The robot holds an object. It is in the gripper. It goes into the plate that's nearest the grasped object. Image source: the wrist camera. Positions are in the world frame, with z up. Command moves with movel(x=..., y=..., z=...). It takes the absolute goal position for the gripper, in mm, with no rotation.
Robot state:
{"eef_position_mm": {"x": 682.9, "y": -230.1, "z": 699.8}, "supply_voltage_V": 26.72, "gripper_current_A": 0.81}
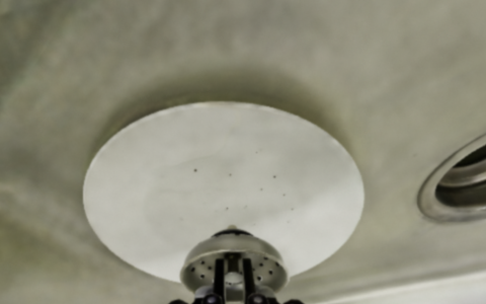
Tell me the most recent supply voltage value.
26.72 V
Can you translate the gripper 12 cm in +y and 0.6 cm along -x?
movel(x=676.9, y=-110.1, z=699.8)
